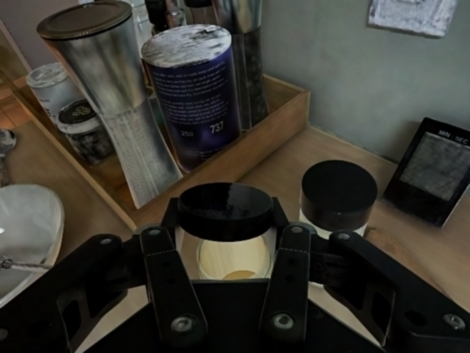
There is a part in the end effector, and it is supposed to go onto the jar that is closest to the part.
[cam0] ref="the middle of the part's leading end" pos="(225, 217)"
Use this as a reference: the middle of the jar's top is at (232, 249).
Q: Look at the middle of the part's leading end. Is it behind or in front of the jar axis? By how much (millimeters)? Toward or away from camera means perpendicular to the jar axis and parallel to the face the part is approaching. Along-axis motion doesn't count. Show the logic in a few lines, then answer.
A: Bottom at (225, 217), jar at (232, 249)
Gap along the axis ≈ 33.3 mm
Pushed straight on, it lands at (232, 249)
Its miss has a component of 0.3 px away from the viewer
Scale that way ≈ 1.44 px/mm
Offset = 0.3 / 1.44 = 0.2 mm
So: 0.2 mm behind

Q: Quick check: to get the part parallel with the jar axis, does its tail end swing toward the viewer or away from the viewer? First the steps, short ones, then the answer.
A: If it were straight, the part would be seen about 37° from end-on
It's seen about 63° from end-on
Its tail end leans 63 - 37 = 26° away from the viewer, so its bottom points toward the viewer
So: toward

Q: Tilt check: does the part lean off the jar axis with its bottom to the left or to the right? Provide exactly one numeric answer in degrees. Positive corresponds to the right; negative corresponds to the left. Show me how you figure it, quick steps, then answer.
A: Bottom at (225, 217)
10 mm back along its center line: (225, 200)
If it were straight, that would be at (222, 206)
The difference has a component of 4.2 px to the right
At about 1.93 px/mm, that's 4.2 / 1.93 = 2.2 mm
Its tail end leans asin(2.2 / 10) = 13° that way, so its bottom points to the left
So: -13
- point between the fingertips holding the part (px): (224, 210)
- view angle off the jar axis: 31 degrees
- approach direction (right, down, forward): [0.10, 0.69, 0.72]
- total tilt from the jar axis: 29 degrees
